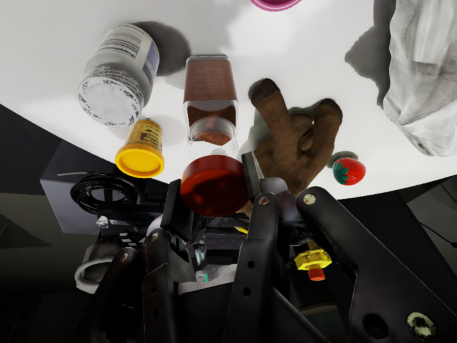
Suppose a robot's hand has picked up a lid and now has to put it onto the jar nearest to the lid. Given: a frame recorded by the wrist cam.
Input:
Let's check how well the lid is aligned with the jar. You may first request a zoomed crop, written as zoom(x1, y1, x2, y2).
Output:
zoom(160, 100, 300, 240)
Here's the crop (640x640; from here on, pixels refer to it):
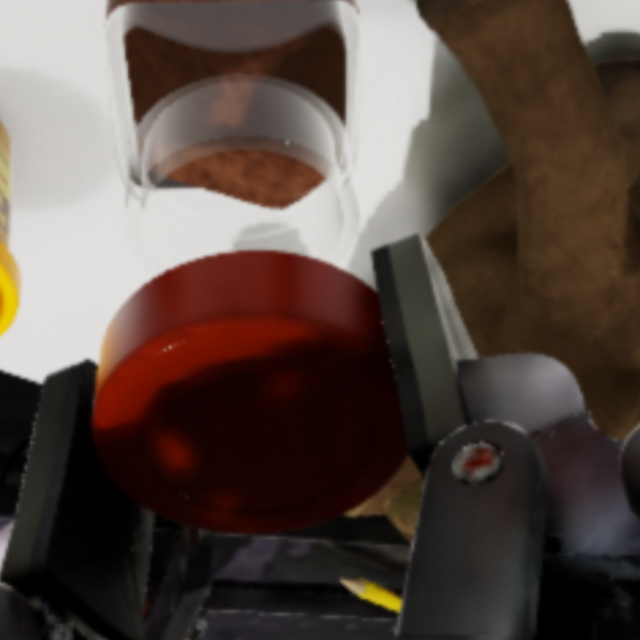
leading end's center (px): (255, 369)
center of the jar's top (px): (243, 227)
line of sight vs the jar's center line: 46 degrees
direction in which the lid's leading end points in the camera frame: [-0.06, -0.67, 0.74]
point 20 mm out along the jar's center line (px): (249, 323)
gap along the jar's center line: 28.6 mm
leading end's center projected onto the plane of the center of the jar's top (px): (246, 226)
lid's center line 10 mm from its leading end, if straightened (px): (259, 428)
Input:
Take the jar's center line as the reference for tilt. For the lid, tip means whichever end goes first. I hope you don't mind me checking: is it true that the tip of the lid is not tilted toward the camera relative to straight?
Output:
Yes
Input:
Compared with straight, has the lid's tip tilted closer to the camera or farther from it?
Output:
Farther from the camera.
